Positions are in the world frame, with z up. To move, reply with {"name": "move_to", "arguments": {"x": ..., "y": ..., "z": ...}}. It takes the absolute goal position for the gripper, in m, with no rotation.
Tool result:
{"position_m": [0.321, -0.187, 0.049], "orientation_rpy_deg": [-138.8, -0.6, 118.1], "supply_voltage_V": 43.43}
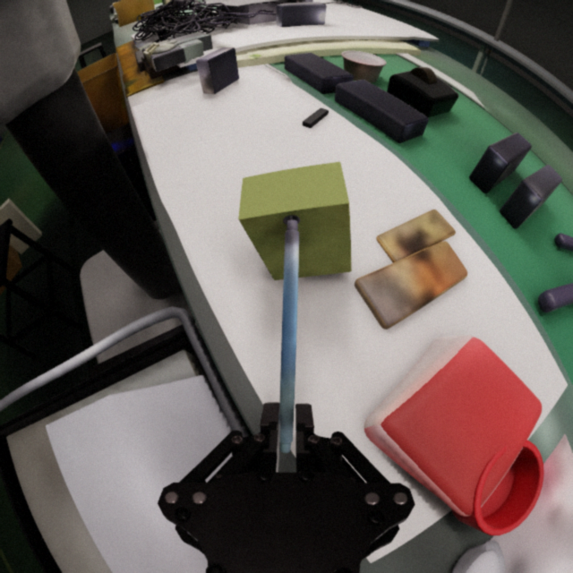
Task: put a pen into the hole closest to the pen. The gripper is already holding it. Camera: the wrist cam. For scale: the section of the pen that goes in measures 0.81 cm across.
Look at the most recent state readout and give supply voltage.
43.43 V
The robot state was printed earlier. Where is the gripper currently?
[0.321, -0.187, 0.049]
